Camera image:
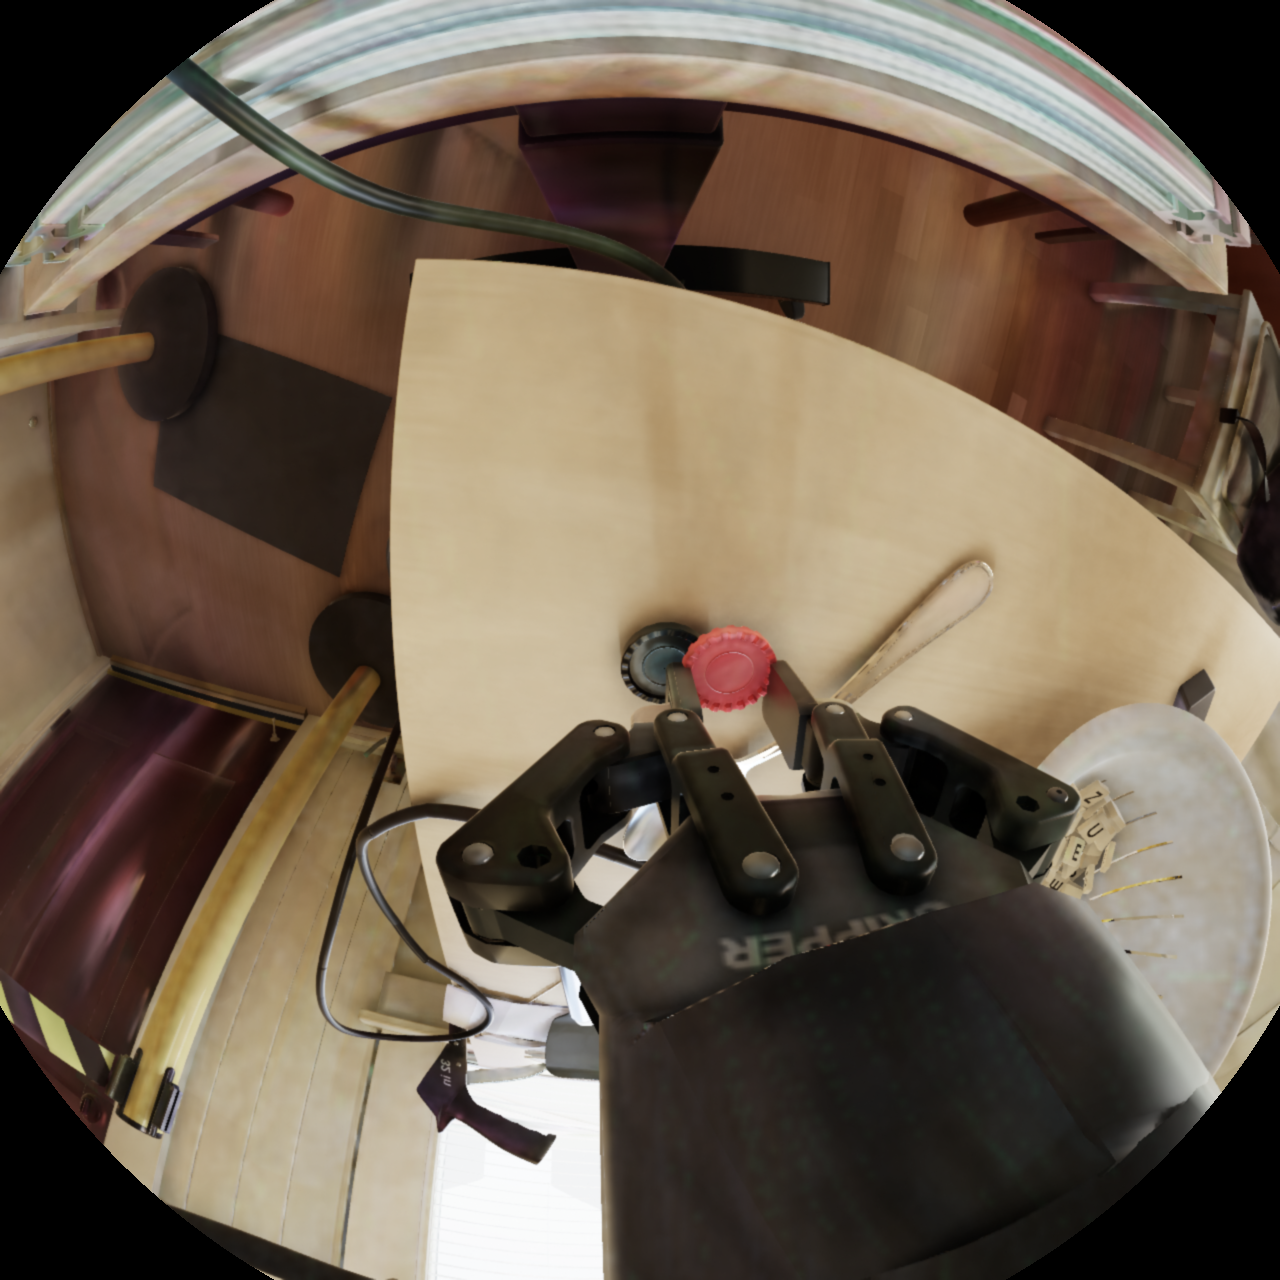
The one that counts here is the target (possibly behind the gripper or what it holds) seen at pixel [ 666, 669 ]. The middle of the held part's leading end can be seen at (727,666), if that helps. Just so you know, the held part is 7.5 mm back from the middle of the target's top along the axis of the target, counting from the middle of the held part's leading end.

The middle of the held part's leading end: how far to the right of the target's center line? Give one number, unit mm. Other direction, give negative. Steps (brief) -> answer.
Leading end at (727,666), target at (666,669)
Gap along the axis ≈ 7.5 mm
Pushed straight on, it lands at (723,654)
Its miss has a component of 59.4 px to the right
Scale that way ≈ 2.88 px/mm
Offset = 59.4 / 2.88 = 20.6 mm
Final answer: 20.6

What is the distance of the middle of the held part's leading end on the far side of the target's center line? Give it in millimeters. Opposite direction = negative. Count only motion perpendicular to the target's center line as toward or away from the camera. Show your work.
Leading end at (727,666), target at (666,669)
Gap along the axis ≈ 7.5 mm
Pushed straight on, it lands at (723,654)
Its miss has a component of 1.5 px nearer to the camera
Scale that way ≈ 2.38 px/mm
Offset = 1.5 / 2.38 = 0.6 mm
Final answer: -0.6

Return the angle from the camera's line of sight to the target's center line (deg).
34

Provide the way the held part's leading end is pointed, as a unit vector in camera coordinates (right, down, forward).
[-0.05, -0.51, 0.86]
